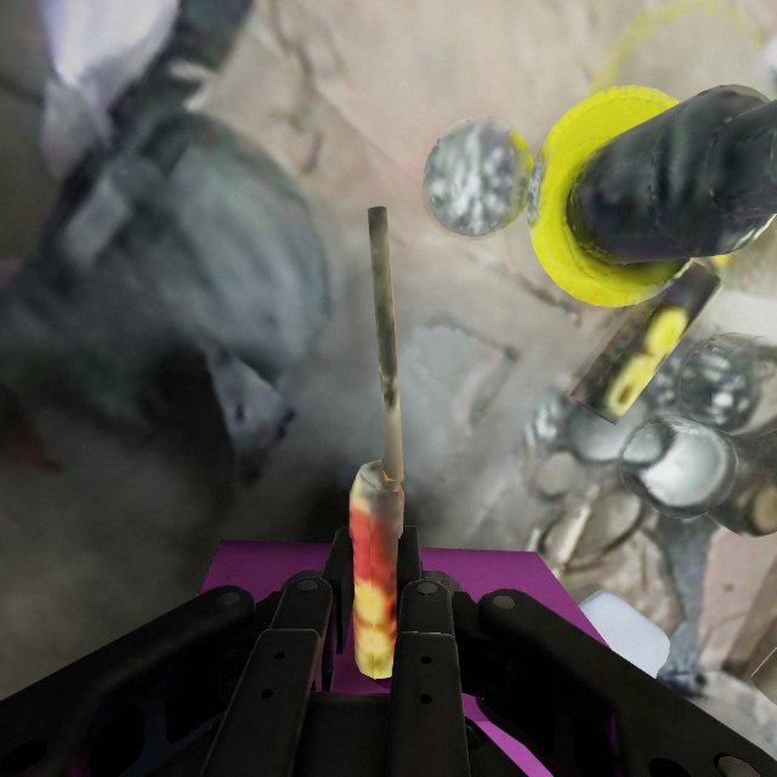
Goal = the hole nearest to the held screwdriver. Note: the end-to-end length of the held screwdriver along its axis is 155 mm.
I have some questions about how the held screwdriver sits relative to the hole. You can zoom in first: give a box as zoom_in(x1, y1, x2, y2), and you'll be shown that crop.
zoom_in(300, 420, 560, 680)
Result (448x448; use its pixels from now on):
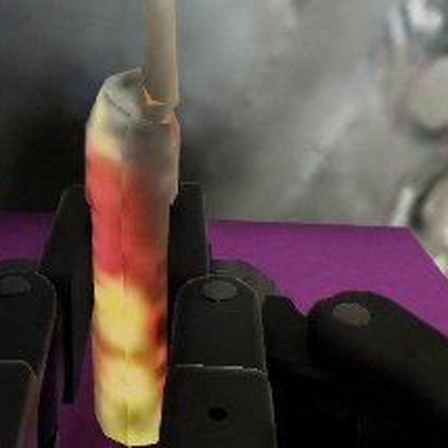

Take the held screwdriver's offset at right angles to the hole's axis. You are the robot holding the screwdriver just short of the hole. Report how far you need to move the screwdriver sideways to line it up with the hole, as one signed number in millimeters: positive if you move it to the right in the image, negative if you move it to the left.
+4.1 mm

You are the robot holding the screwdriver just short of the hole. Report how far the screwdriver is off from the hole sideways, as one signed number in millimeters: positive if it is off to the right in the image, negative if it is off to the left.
-4.1 mm
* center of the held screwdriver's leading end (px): (138, 410)
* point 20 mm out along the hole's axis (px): (167, 340)
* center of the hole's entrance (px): (155, 423)

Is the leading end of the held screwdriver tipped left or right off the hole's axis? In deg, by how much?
right, 8°

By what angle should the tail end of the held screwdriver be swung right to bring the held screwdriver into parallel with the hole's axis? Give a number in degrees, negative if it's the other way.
+8
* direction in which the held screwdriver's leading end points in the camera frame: [0.02, 0.97, 0.23]
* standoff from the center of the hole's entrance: 2.3 mm

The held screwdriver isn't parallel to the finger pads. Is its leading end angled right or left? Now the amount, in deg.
right, 1°

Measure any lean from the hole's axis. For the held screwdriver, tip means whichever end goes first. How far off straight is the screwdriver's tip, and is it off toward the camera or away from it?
3°, away from the camera
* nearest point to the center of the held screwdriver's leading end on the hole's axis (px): (157, 413)
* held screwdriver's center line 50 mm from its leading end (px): (130, 198)
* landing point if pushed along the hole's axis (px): (136, 419)
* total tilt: 8°
